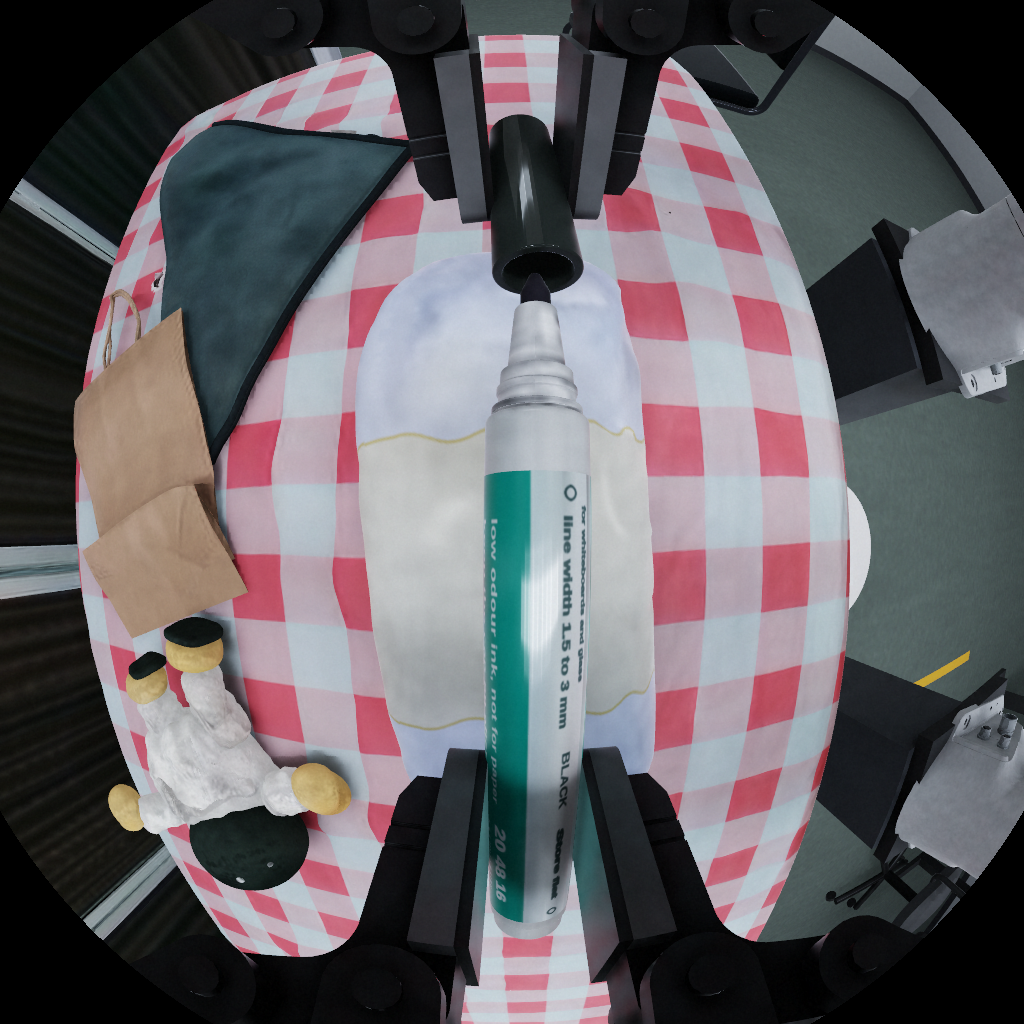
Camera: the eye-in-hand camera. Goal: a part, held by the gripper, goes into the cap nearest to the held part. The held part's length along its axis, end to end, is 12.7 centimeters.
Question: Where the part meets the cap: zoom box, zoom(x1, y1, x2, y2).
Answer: zoom(400, 220, 640, 460)
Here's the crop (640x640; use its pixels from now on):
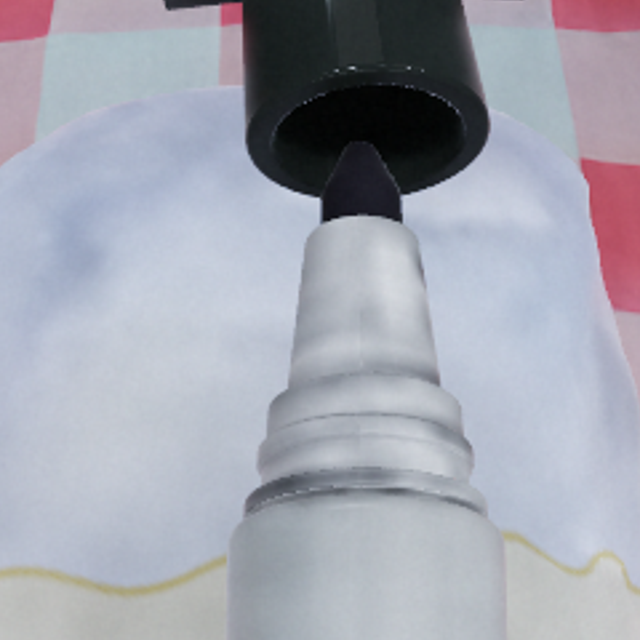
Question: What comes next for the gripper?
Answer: Tilt the part's tail end 4 degrees right, pivoting on its leading end. Shift the part 1.9 mm away from the camera. Then push it straight in.
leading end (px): (360, 147)
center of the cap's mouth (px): (369, 141)
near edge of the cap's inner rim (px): (362, 86)
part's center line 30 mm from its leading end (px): (366, 591)
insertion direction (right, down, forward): [-0.07, -1.00, 0.02]
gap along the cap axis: 1.7 mm
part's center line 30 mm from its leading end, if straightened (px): (406, 592)
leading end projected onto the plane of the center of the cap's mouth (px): (357, 126)
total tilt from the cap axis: 5 degrees
